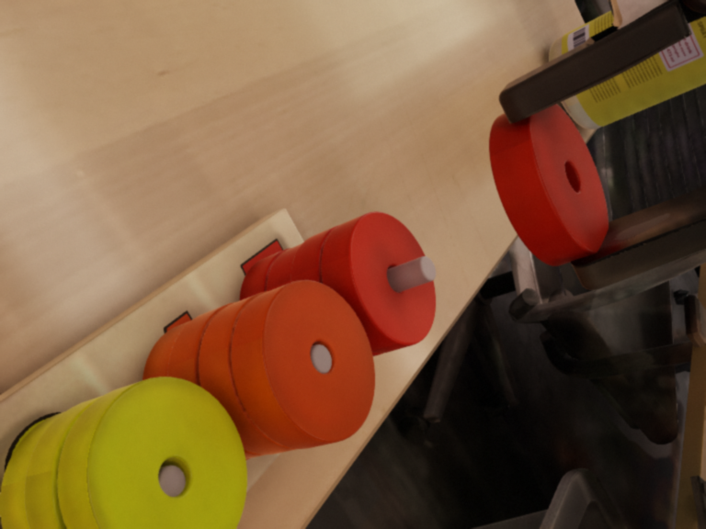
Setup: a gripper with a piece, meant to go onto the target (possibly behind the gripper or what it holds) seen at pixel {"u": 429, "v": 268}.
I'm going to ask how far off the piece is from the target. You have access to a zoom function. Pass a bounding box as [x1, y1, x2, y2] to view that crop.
[310, 70, 600, 360]
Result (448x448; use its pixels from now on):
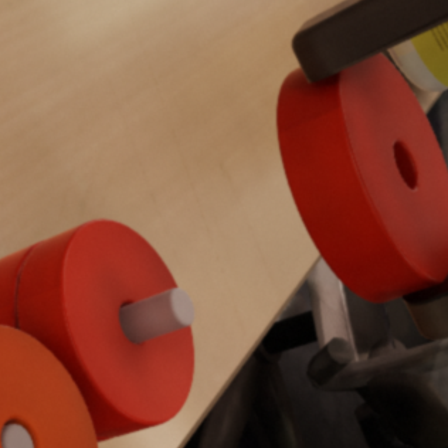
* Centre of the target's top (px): (183, 306)
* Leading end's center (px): (340, 185)
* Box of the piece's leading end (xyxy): [274, 69, 399, 304]
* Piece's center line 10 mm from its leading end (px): (403, 161)
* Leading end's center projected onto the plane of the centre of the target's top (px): (159, 256)
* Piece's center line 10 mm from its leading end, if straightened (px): (402, 161)
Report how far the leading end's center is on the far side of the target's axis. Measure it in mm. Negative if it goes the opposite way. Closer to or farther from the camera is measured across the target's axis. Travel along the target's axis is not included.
-1.8
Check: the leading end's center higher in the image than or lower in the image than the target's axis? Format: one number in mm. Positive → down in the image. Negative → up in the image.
-9.2
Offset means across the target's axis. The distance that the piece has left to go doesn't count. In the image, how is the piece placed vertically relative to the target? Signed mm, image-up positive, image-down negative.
+9.2 mm
